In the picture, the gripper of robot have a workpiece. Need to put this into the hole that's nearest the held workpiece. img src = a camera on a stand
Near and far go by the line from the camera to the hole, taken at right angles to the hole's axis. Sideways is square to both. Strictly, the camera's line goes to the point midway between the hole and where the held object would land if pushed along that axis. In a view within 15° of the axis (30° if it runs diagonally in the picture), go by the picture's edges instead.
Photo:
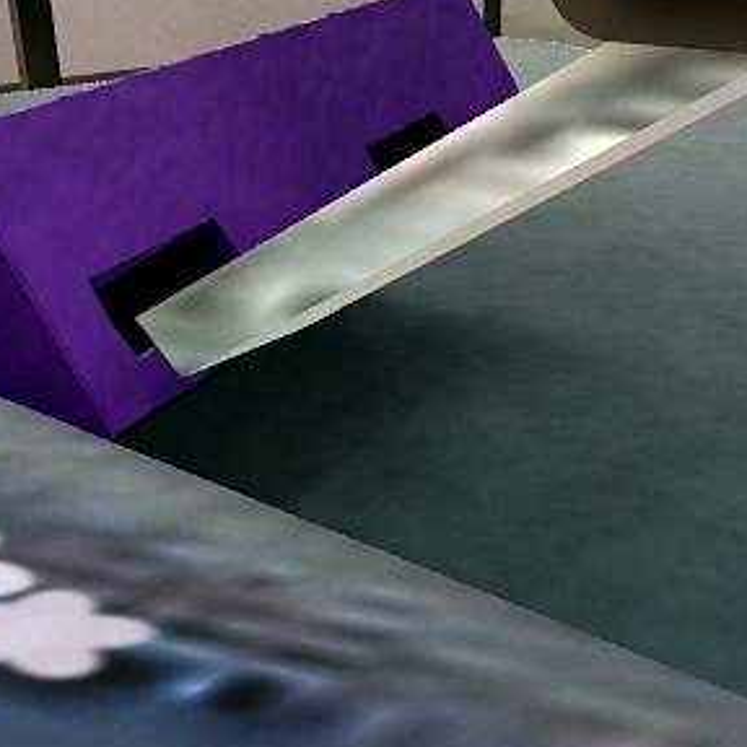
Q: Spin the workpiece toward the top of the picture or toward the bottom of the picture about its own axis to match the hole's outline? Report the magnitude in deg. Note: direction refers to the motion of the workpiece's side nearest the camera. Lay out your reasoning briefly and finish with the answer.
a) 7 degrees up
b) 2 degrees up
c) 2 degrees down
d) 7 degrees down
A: Across its leading end, its midline runs from (197, 298) to (227, 360)
Matched to the hole, that would run from (195, 299) to (230, 358)
So it's rolled about 7° toward the top of the picture
So: d
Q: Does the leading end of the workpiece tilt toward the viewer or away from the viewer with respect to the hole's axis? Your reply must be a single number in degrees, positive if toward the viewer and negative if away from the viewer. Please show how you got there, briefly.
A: Leading end at (212, 329)
50 mm back along its center line: (634, 94)
If it were straight, that would be at (634, 100)
The difference has a component of 2.6 px away from the viewer
At about 4.63 px/mm, that's 2.6 / 4.63 = 0.6 mm
Its rear end leans asin(0.6 / 50) = 1° that way, so its leading end points toward the viewer
So: 1
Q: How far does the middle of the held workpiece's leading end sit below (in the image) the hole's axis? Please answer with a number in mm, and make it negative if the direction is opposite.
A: 5.7
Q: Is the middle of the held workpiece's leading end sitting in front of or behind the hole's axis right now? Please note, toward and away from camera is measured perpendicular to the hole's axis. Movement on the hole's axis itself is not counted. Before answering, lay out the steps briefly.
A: Leading end at (212, 329), hole at (178, 284)
Gap along the axis ≈ 6.8 mm
Pushed straight in, it lands at (168, 352)
Its miss has a component of 42.9 px toward the viewer
Scale that way ≈ 6.35 px/mm
Offset = 42.9 / 6.35 = 6.8 mm
So: in front
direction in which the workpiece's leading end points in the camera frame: [-0.74, 0.34, 0.58]
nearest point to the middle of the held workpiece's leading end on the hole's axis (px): (221, 259)
